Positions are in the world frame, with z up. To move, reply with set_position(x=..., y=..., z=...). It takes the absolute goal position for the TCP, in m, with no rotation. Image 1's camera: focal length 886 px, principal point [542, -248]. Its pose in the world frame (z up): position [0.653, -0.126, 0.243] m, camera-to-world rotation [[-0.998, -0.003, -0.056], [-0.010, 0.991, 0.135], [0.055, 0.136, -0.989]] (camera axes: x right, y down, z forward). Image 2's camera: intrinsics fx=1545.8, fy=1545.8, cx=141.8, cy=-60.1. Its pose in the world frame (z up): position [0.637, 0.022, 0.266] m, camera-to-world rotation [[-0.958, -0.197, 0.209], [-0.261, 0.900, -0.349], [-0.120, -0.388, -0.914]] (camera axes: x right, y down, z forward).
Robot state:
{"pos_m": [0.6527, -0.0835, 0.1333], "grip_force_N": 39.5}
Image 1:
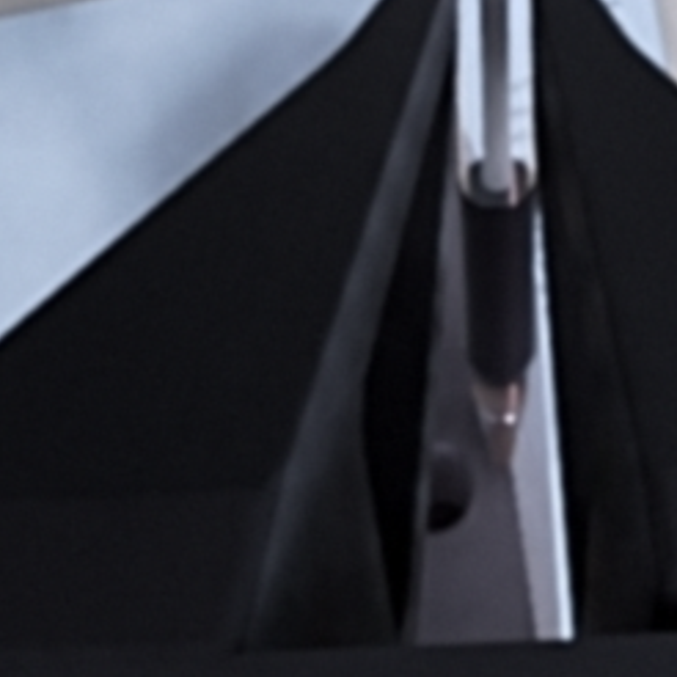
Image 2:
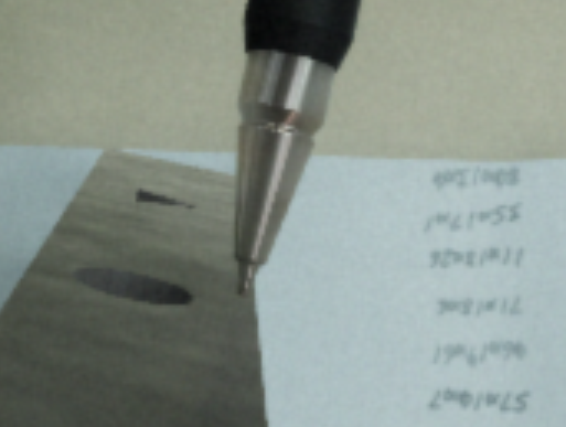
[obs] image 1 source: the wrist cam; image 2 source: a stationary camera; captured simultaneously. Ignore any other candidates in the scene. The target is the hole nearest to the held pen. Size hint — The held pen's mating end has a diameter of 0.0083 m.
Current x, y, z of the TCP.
[0.6527, -0.0835, 0.1333]
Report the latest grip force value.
39.5 N
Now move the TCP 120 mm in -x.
set_position(x=0.5327, y=-0.0835, z=0.1333)
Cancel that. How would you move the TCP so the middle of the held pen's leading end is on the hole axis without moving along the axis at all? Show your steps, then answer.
Now at [0.6527, -0.0835, 0.1333]
Move by [0.0099, 0.0002, 0.0005]
x: 0.6527 + 0.0099 = 0.6626
y: -0.0835 + 0.0002 = -0.0833
z: 0.1333 + 0.0005 = 0.1338
Final answer: set_position(x=0.6626, y=-0.0833, z=0.1338)
